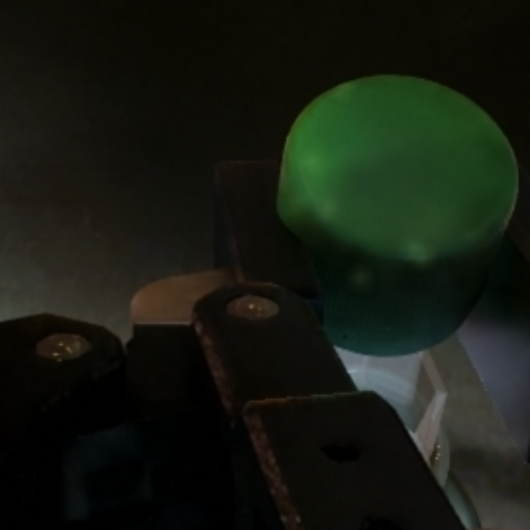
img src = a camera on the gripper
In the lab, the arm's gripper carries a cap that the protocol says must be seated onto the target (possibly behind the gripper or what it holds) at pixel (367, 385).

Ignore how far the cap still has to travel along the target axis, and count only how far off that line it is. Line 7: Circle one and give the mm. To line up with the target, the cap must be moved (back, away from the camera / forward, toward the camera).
Forward, toward the camera, 3 mm
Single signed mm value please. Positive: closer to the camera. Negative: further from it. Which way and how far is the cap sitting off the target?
-3
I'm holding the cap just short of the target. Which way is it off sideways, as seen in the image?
Left.
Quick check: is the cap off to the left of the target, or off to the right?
It's off to the left.
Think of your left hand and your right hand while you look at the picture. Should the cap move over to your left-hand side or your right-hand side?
It should move over to the right-hand side.
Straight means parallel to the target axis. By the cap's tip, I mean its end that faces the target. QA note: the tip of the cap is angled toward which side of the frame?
Left
